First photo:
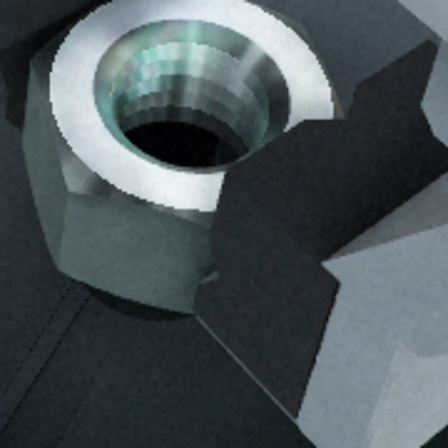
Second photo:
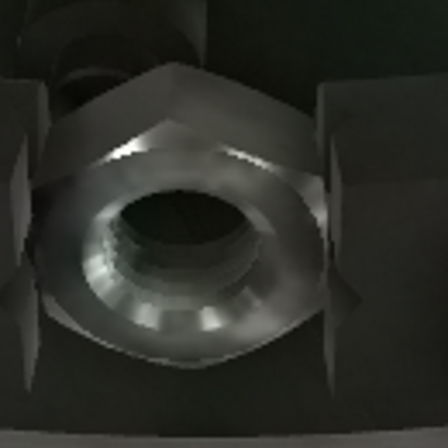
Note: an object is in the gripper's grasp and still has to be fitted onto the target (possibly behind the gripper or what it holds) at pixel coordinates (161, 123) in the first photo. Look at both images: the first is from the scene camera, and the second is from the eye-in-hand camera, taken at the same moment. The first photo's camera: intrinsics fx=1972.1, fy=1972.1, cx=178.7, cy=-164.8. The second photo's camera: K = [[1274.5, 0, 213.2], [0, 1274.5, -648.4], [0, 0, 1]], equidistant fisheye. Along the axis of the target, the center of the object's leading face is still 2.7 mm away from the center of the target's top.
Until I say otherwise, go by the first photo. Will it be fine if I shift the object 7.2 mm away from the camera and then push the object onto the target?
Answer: Not yet. Swing the object's tail end 6° left and 5° toward the camera, pivoting on its leading end. Then make that move, and push it straight on.
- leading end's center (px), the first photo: (172, 190)
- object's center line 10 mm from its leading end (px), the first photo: (191, 95)
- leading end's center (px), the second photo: (184, 182)
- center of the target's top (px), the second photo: (102, 115)
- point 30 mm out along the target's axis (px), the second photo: (55, 423)
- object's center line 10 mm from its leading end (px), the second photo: (181, 258)
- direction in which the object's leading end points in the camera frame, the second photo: [0.00, 0.09, 1.00]
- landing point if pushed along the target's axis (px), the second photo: (185, 160)
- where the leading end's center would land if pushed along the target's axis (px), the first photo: (172, 211)
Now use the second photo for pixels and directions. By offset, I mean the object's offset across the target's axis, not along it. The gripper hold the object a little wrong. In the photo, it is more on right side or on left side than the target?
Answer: Right side
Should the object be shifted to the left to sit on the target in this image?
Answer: Yes
